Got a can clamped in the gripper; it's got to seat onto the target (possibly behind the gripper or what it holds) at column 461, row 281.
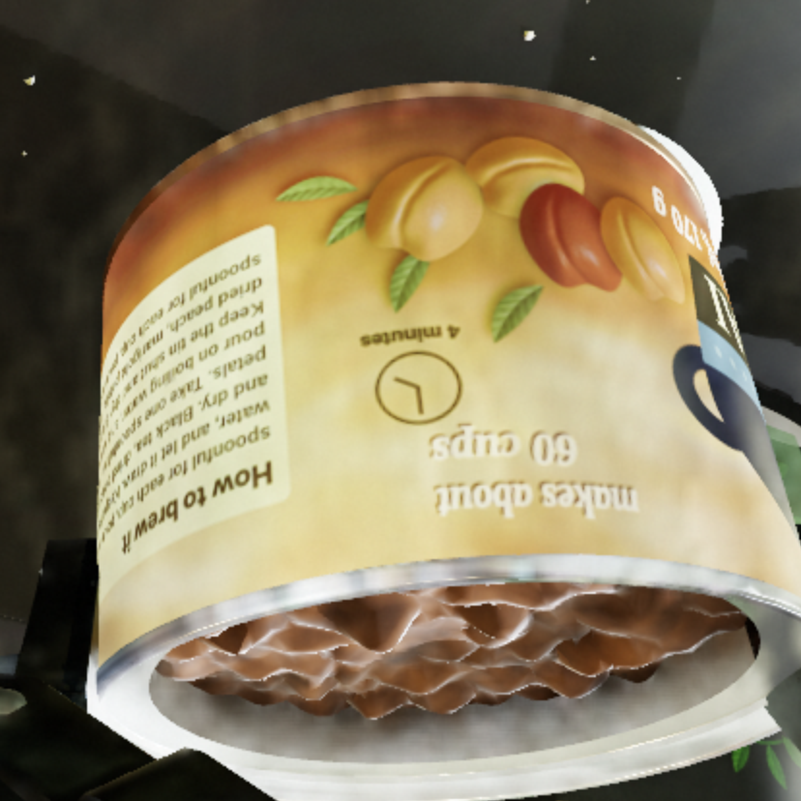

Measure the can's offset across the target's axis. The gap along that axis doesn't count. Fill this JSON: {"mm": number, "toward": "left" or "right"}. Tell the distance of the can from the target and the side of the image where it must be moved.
{"mm": 9.3, "toward": "right"}
